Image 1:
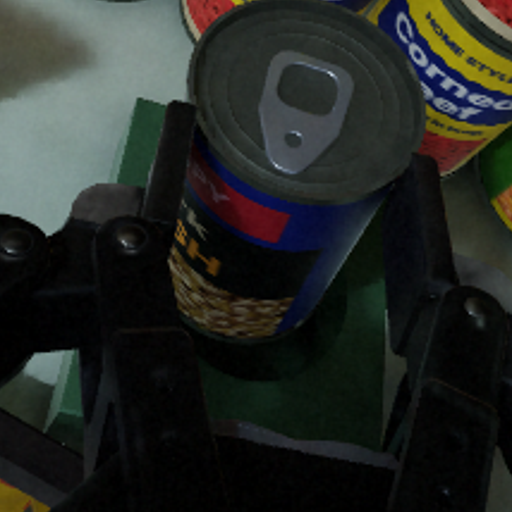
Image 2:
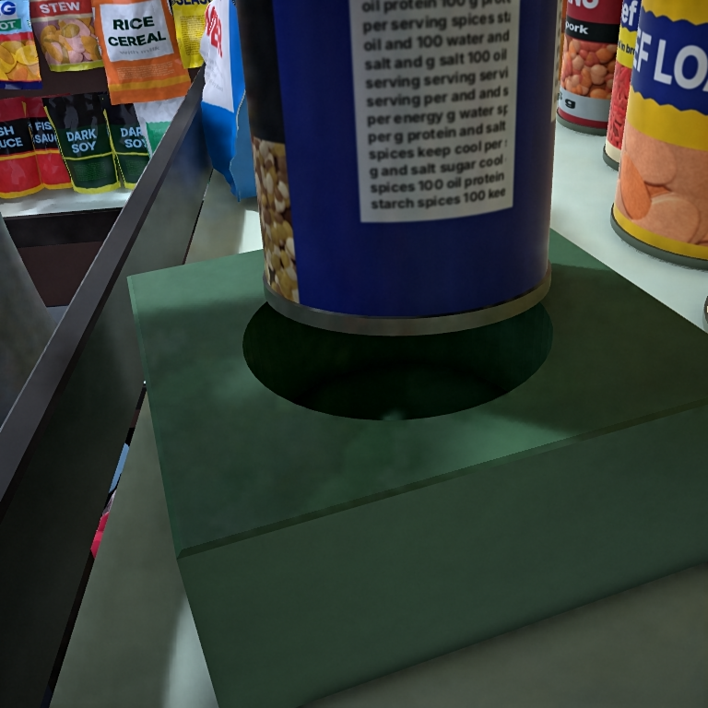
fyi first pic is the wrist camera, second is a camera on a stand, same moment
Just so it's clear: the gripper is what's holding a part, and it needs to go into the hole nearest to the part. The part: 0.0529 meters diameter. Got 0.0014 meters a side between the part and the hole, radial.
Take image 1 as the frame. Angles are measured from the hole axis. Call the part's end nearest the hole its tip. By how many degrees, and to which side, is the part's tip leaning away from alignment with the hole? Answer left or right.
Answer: 6 degrees, right

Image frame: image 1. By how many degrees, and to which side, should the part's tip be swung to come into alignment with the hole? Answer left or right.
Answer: 6 degrees, left

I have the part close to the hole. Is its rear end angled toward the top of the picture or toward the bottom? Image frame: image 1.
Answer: Top

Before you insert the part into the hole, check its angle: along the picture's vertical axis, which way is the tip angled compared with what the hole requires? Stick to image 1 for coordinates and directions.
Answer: Down

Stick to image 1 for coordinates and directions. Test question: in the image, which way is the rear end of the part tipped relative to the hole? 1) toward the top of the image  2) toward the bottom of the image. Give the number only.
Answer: 1

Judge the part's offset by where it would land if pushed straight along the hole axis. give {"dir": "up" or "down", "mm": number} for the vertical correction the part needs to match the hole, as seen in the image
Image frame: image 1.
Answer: {"dir": "down", "mm": 5.9}

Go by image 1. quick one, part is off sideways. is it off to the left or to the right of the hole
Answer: to the left

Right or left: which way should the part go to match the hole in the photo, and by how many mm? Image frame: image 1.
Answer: Right, 6.4 mm
